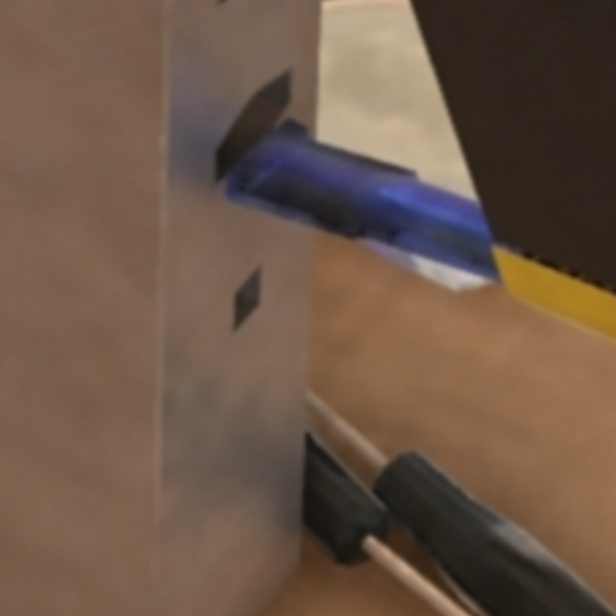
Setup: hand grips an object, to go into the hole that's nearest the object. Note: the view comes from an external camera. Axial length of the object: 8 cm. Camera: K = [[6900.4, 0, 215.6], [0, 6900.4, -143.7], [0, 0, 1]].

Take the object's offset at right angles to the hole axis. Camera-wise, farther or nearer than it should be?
Farther
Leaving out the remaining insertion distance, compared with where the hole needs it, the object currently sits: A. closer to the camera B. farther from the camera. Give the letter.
B
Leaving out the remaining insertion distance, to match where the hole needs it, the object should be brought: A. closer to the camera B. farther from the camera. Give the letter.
A
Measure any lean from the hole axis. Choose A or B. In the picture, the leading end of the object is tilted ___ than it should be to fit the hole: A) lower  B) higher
A
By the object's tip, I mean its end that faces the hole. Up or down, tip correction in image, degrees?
Up 2.4°
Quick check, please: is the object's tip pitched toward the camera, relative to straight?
No
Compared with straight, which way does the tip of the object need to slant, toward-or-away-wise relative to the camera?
Toward the camera
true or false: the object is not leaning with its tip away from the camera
false
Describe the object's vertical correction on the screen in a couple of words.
Move it up
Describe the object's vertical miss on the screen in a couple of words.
Too far down
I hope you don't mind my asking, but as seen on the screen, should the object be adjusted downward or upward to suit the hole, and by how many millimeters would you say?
Upward, 2.7 mm
